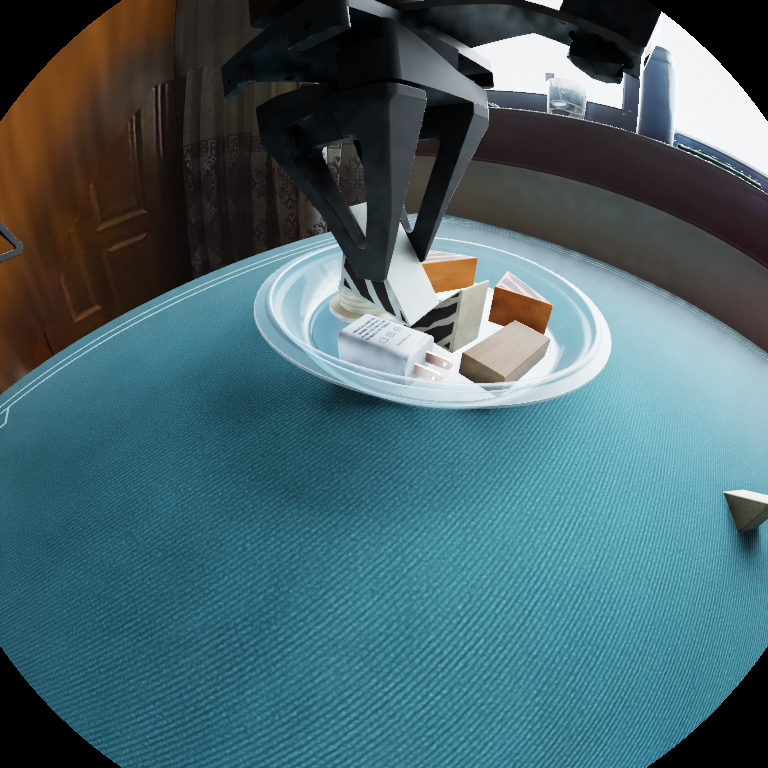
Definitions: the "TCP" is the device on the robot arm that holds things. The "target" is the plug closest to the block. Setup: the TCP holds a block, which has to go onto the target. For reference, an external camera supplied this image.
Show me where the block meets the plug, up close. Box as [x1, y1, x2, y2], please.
[270, 170, 500, 400]
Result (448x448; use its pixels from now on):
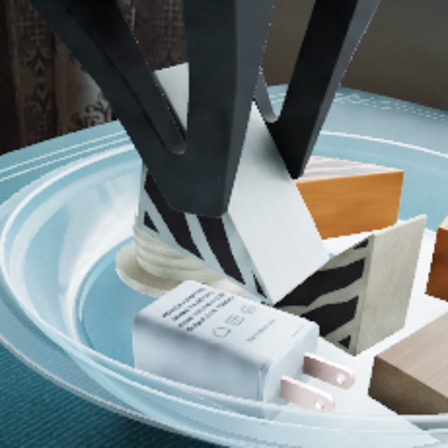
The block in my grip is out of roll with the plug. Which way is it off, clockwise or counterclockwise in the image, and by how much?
Clockwise, by 2.6°.
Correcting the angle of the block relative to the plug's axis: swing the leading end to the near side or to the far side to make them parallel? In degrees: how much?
near side, 9.7°
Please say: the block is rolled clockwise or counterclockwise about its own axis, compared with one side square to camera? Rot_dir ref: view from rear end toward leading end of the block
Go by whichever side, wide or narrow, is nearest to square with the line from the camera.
clockwise
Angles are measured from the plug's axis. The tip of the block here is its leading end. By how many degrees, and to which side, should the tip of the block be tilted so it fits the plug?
8.8° to the right
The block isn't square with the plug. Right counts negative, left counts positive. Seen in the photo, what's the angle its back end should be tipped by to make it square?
8.8°
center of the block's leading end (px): [233, 243]
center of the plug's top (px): [225, 316]
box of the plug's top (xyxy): [132, 276, 319, 367]
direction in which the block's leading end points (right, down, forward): [-0.16, 0.63, 0.76]
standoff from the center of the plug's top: 21 mm
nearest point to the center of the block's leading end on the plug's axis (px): [226, 243]
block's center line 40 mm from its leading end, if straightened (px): [237, 85]
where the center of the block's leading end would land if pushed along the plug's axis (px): [232, 315]
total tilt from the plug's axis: 13.1°
